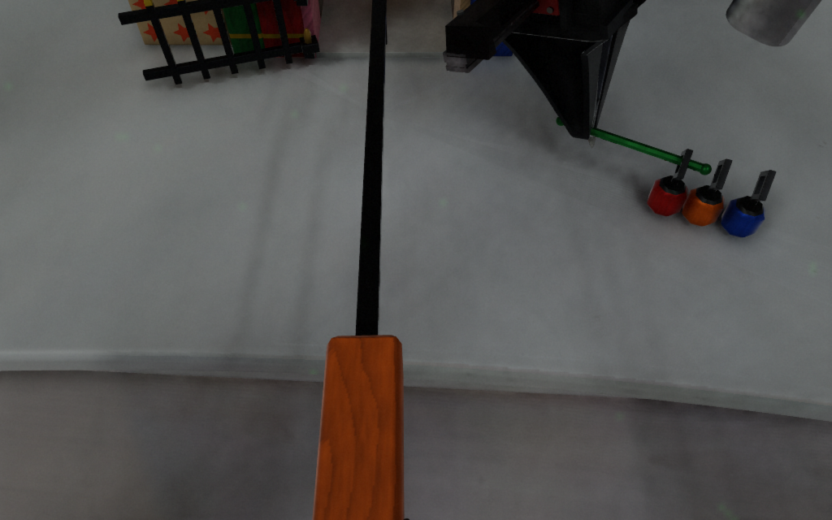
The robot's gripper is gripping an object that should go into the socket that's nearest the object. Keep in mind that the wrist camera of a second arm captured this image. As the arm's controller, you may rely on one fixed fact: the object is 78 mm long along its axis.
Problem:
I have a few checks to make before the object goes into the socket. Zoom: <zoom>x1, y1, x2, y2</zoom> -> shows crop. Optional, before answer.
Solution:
<zoom>640, 120, 750, 230</zoom>
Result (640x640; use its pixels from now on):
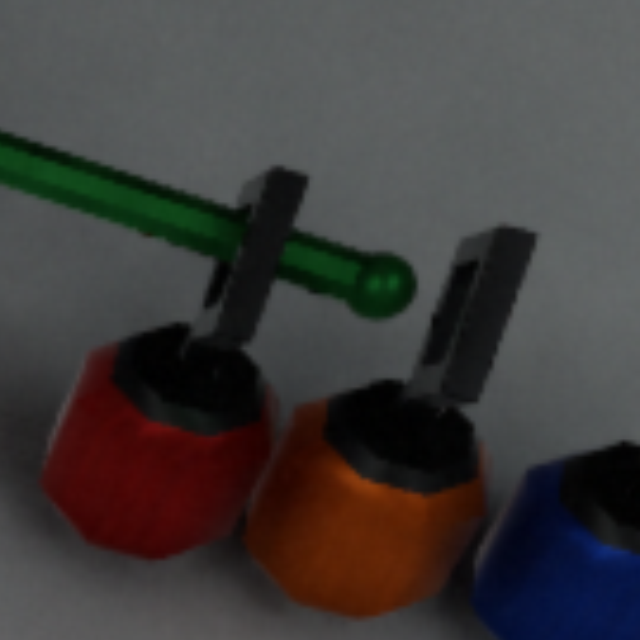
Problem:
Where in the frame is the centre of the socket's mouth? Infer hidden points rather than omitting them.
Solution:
x=450, y=314
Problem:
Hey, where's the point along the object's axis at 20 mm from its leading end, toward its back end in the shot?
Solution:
x=163, y=213
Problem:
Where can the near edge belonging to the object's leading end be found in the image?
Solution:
x=411, y=297
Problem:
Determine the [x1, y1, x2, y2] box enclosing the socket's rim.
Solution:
[420, 259, 481, 367]
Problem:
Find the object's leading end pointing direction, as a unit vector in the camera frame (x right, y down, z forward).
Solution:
[0.82, 0.40, -0.41]
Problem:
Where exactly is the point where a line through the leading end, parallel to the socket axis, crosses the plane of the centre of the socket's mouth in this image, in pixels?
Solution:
x=461, y=310
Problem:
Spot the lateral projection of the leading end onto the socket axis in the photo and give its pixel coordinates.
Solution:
x=403, y=302
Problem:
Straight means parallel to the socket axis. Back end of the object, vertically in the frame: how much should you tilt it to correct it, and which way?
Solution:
4°, down
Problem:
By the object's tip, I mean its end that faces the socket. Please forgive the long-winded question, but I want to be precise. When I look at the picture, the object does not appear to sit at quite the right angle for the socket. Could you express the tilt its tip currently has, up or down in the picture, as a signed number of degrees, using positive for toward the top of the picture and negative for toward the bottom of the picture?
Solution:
-4°
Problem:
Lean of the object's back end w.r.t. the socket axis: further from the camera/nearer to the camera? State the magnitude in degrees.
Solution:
13° further
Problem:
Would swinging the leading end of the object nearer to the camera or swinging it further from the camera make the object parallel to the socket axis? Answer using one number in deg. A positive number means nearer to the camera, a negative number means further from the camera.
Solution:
-13
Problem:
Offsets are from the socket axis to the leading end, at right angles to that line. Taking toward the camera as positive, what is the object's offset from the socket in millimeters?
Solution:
3.7 mm
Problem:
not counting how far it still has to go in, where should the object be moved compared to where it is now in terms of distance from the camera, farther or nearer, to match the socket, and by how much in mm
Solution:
farther, 3.7 mm
